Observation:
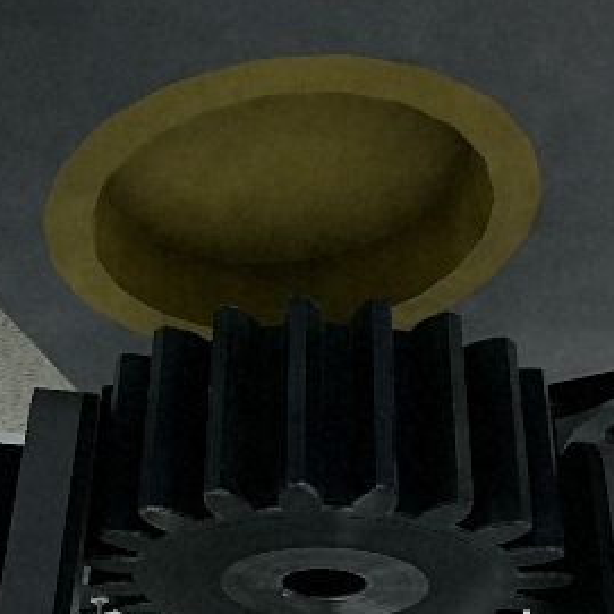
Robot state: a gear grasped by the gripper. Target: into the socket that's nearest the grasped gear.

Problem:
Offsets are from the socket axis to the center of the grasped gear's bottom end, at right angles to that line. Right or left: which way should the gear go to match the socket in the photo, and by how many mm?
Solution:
Left, 1.1 mm

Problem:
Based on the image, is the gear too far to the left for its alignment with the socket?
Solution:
No

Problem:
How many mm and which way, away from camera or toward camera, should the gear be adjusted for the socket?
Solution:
2.1 mm away from the camera.

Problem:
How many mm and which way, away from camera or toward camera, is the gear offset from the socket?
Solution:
2.1 mm toward the camera.

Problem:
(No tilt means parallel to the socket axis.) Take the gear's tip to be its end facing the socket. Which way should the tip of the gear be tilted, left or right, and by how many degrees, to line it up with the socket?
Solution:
Left, 6 degrees
